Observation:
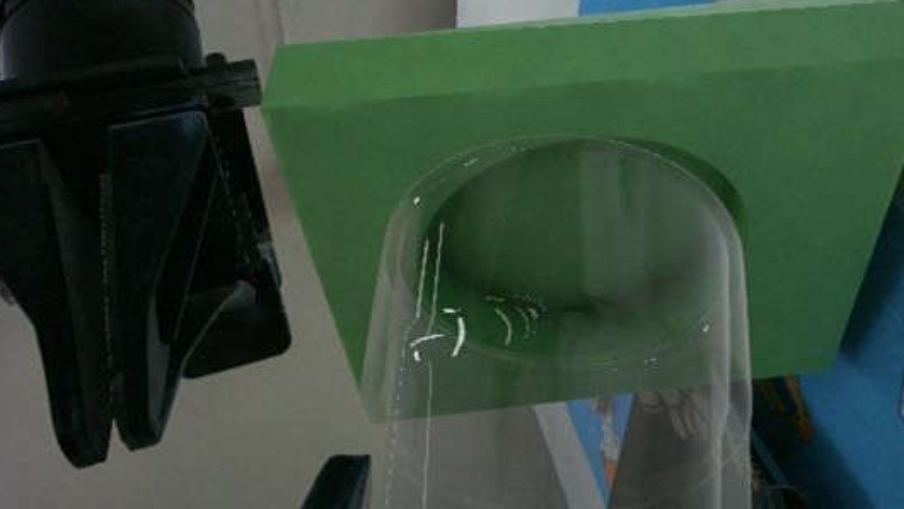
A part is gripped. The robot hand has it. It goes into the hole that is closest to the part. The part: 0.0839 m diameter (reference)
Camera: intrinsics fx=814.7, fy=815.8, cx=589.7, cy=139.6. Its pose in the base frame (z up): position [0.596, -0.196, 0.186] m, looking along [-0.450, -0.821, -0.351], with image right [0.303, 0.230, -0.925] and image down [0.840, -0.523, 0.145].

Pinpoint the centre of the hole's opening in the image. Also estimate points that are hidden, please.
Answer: (586, 261)
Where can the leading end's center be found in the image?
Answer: (563, 267)
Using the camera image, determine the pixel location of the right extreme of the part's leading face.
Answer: (741, 258)
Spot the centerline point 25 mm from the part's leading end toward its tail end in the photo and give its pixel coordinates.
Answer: (559, 356)
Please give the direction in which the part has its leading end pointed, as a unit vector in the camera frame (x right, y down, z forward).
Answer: [0.01, -0.65, 0.76]
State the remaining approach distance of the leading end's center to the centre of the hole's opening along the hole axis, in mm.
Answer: 10.7 mm
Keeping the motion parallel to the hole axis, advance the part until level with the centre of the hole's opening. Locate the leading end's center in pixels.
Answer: (559, 233)
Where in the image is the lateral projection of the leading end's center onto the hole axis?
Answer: (592, 294)
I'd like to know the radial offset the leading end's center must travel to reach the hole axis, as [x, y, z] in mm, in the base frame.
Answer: [5.0, -9.6, -8.1]
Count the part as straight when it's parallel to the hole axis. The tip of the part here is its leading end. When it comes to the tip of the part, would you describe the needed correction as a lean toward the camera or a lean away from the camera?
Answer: Toward
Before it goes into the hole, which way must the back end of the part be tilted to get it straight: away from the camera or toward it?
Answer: The back end must be tilted 2° away from the camera.
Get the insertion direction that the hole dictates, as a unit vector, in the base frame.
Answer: [-0.93, -0.29, -0.24]
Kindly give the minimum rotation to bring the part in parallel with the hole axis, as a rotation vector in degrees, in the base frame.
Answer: [-2, 8, 0]
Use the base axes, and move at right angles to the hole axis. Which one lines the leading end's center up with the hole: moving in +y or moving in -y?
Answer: -y
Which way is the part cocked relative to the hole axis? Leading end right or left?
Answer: Right
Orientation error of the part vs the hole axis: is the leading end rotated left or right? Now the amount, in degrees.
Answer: Right, 8°
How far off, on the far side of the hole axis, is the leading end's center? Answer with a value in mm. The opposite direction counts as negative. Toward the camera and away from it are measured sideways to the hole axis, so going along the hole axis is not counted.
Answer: -12.2
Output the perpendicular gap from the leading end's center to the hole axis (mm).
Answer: 13.5 mm
